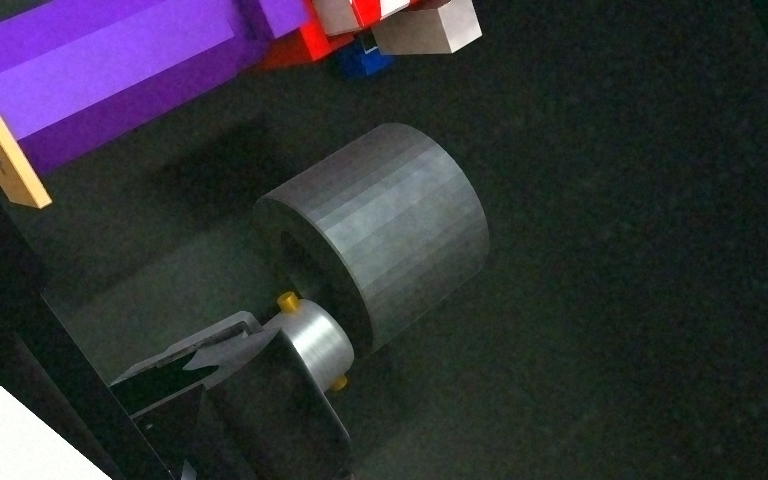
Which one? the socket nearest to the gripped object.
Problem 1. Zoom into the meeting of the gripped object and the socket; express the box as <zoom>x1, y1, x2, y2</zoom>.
<zoom>190, 160, 470, 440</zoom>
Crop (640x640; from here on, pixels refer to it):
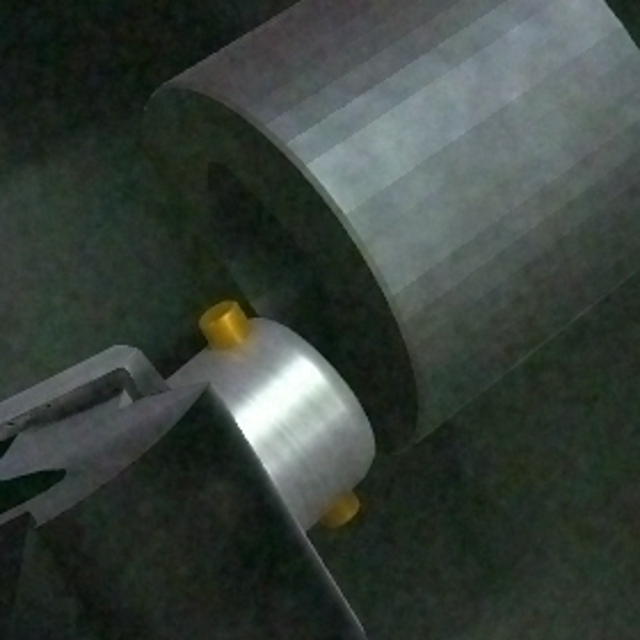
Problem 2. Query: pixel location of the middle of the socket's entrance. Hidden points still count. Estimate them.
(273, 276)
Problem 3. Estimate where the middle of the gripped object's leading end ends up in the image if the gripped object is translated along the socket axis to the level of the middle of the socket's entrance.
(380, 339)
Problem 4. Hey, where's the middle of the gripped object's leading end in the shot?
(310, 390)
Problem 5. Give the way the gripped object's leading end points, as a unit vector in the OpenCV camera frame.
[0.68, -0.57, 0.46]
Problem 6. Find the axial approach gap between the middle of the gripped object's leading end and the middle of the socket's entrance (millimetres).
9.1
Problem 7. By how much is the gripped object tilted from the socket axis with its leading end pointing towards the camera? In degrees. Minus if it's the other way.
0
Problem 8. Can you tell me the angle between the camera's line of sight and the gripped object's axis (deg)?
70
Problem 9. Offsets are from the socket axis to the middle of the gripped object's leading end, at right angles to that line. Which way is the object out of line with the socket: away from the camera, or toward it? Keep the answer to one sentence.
It is out of line toward the camera.
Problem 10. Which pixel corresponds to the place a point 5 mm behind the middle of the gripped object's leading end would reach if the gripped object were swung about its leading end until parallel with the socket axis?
(270, 419)
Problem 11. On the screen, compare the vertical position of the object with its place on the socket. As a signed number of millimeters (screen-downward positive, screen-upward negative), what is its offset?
+11.7 mm
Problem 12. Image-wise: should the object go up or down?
Up
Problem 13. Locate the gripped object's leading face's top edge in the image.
(247, 314)
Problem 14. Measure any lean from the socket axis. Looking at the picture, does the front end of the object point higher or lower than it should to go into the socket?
higher
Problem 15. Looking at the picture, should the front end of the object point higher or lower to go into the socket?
lower
